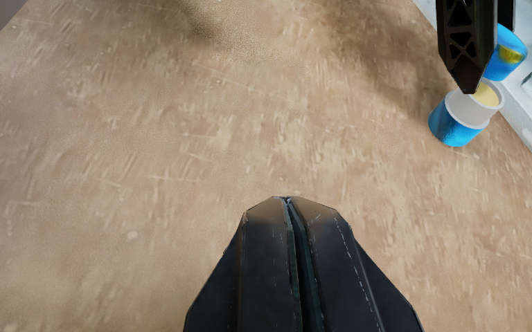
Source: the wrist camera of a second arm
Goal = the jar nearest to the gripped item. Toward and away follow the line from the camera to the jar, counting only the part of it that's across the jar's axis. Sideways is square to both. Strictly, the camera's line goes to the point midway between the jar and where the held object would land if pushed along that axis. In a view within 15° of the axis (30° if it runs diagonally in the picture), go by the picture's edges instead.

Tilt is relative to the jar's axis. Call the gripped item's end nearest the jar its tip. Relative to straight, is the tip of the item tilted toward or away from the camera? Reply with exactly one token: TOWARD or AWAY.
TOWARD
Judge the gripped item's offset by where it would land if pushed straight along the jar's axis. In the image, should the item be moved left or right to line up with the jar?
Right
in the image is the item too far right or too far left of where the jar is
too far left
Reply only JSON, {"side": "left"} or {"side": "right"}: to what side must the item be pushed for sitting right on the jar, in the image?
{"side": "right"}
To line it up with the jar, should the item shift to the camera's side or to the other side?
the camera's side
